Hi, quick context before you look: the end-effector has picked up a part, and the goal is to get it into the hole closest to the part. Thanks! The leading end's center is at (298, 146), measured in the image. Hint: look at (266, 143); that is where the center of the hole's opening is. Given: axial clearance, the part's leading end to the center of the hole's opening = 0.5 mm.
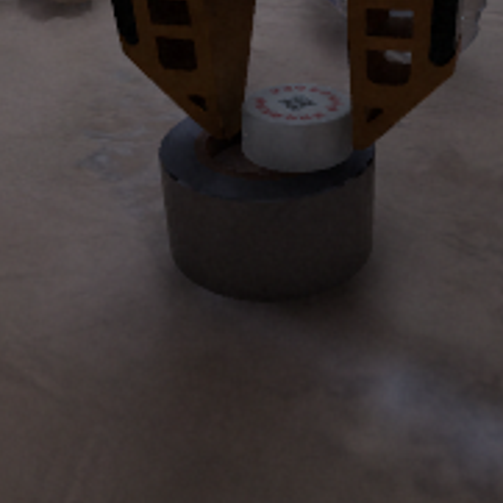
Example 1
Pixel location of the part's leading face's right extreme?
(353, 144)

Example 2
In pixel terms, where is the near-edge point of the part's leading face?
(299, 172)

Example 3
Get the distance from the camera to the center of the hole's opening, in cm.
21.1 cm

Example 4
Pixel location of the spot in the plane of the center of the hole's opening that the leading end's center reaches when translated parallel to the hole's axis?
(298, 148)

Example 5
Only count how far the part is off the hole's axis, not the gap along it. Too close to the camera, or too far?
Too close.

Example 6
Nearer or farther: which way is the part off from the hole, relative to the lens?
Nearer

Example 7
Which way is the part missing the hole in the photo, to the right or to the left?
It's missing it to the right.

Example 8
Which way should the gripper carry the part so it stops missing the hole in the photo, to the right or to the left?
It should carry it to the left.

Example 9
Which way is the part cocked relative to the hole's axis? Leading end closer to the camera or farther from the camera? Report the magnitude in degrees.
2° closer

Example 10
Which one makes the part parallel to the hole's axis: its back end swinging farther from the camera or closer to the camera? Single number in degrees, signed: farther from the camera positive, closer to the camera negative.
-2
